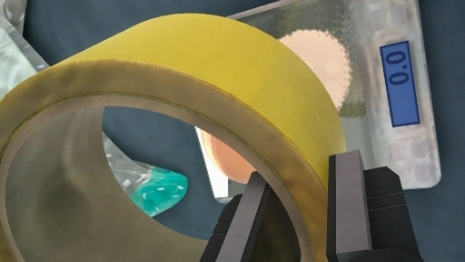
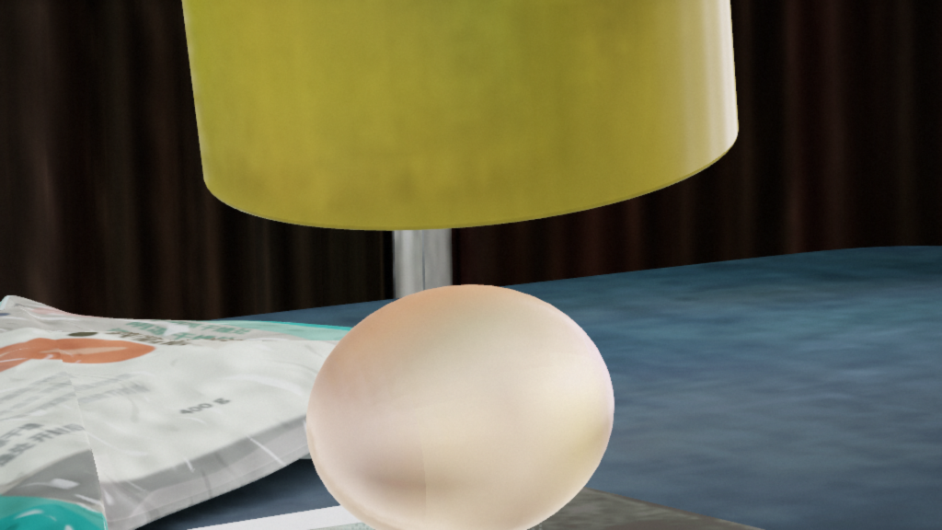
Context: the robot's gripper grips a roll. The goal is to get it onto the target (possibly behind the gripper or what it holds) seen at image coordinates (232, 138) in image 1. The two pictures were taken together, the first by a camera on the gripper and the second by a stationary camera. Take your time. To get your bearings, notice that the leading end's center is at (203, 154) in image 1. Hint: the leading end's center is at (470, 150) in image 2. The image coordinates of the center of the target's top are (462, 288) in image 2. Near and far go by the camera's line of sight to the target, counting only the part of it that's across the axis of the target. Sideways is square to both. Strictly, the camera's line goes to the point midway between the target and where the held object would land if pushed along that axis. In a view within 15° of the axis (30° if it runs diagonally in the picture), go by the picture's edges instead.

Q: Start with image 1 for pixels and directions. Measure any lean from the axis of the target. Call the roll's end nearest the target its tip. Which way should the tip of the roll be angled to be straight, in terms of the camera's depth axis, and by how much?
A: Toward the camera, 2.4°
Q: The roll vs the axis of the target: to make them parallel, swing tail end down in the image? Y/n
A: No
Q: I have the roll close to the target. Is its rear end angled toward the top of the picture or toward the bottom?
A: Bottom
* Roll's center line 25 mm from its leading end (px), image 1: (180, 192)
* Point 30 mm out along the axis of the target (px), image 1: (200, 165)
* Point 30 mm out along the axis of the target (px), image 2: (456, 131)
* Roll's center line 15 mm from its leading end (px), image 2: (463, 74)
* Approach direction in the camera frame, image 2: [0.03, 0.99, 0.12]
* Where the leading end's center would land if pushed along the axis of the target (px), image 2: (475, 286)
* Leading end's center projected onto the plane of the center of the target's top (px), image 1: (230, 132)
